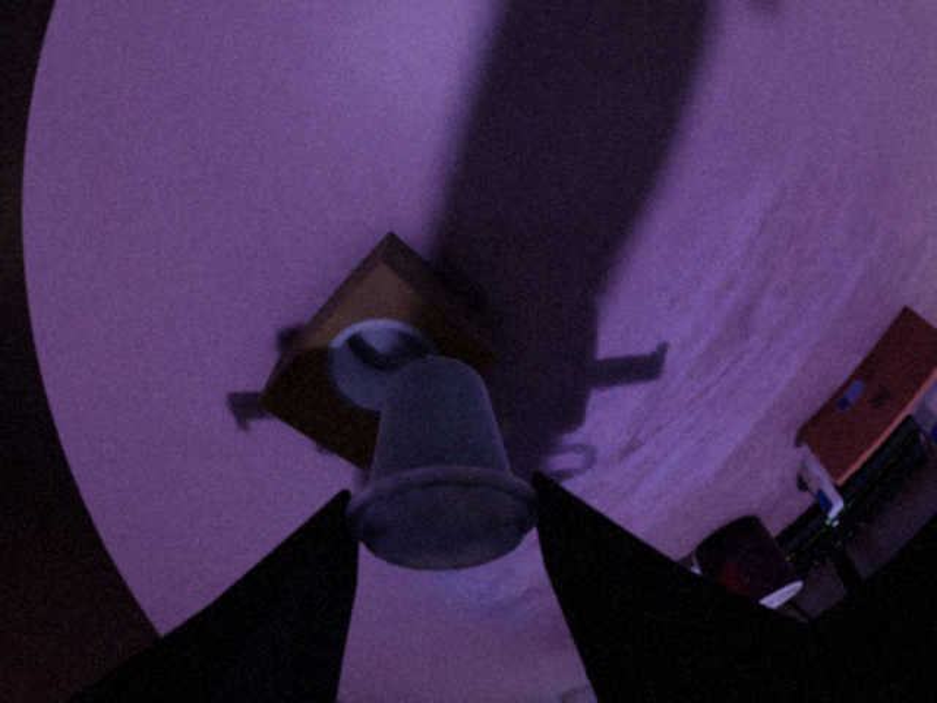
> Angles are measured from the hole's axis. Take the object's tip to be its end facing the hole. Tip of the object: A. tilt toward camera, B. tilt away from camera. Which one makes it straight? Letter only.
B
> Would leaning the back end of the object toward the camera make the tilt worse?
No
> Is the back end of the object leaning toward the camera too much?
No
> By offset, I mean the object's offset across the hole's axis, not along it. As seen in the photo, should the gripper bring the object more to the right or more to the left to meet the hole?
It should bring it more to the left.
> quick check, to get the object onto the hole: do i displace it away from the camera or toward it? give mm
away from the camera, 8.4 mm
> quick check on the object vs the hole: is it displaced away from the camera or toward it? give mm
toward the camera, 8.4 mm
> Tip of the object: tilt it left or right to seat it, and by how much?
Right by 2°
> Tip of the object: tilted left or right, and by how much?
Left by 2°
